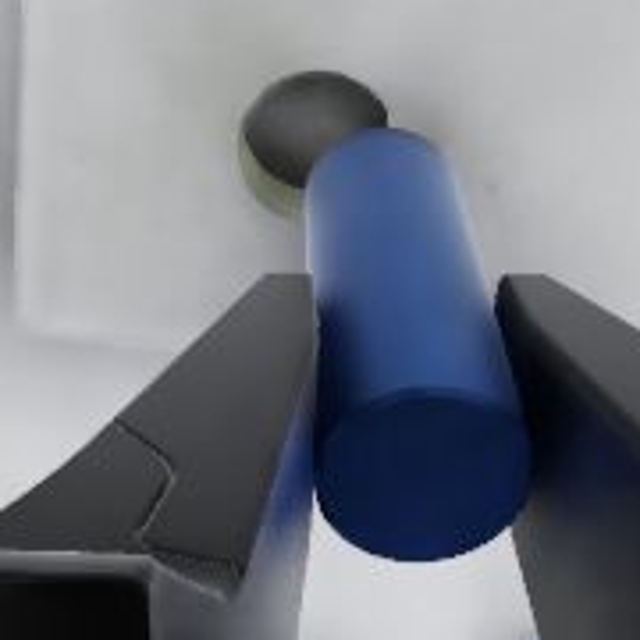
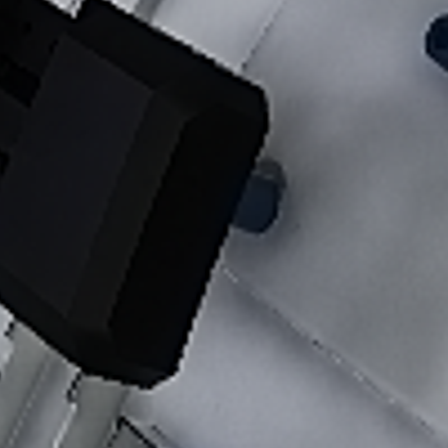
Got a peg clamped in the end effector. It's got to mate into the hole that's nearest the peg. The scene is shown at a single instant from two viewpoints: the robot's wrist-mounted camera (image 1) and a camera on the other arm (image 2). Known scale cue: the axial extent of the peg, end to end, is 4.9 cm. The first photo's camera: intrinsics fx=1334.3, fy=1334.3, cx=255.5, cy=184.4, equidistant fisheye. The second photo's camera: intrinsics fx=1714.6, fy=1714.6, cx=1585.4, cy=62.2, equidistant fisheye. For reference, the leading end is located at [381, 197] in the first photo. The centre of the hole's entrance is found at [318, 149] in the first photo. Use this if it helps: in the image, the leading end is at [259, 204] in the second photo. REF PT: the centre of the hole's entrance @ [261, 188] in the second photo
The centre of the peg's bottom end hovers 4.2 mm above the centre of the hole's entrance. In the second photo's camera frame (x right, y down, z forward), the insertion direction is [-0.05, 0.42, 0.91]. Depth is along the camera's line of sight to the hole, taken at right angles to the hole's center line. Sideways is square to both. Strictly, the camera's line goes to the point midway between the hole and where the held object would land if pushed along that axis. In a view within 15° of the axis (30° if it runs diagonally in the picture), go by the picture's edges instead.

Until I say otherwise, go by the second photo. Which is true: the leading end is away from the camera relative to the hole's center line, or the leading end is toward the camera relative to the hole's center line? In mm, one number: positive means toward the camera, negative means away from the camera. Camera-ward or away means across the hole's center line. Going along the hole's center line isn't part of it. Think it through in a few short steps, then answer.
The second photo: leading end at [259, 204], hole at [261, 188]
The first photo: leading end at [381, 197], hole at [318, 149]
Let g be the gap along the axis, d the offset away from the second photo's camera, and s the offset downward in the second photo
s ≈ 3.8 mm
In the second photo it looks -1.7 mm out along the axis: 0.71 g + 0.71 d = -1.7
In the first photo it looks 6.1 mm across the axis (right is positive): -0.99 d - 0.12 s = 6.1
Solving: g = 4.2 mm, d = -6.6 mm
So: +6.6
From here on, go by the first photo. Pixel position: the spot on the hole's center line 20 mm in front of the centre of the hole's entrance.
[323, 203]
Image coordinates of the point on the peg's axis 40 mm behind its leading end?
[415, 414]
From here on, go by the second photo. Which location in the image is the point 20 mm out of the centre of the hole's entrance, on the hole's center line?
[217, 159]
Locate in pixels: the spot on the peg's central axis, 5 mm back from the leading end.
[247, 200]
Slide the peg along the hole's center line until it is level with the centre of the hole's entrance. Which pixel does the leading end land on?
[268, 210]
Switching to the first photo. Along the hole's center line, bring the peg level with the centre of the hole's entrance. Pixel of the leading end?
[378, 185]
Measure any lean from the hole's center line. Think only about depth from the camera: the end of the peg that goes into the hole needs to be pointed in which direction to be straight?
Away from the camera
